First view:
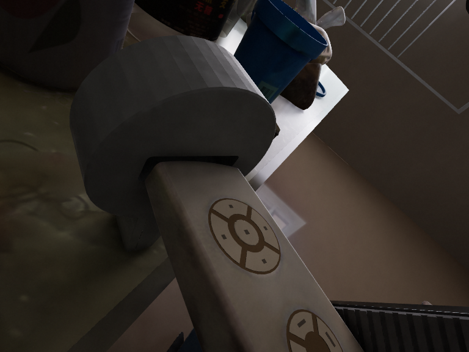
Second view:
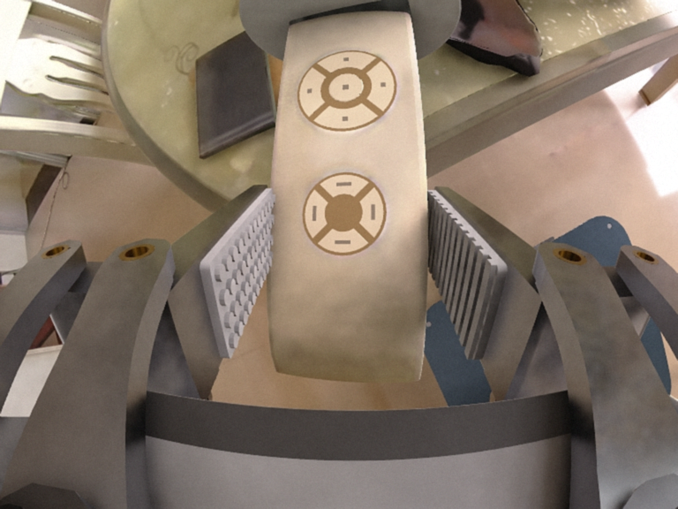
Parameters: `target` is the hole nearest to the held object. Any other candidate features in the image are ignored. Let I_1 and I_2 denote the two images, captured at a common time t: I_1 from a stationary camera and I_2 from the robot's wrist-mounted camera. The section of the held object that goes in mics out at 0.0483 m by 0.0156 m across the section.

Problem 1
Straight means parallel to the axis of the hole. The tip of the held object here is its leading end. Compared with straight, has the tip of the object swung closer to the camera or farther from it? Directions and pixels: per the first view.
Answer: farther
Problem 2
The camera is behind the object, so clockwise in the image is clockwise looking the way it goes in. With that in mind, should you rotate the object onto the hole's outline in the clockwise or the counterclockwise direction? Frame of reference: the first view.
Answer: Rotate it in the counterclockwise direction.
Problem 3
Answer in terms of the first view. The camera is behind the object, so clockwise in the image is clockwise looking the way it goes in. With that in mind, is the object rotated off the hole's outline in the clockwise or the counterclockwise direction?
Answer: It's rotated off in the clockwise direction.
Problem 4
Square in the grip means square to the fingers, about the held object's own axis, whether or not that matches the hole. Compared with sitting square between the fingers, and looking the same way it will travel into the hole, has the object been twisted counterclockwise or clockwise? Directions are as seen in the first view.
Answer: counterclockwise
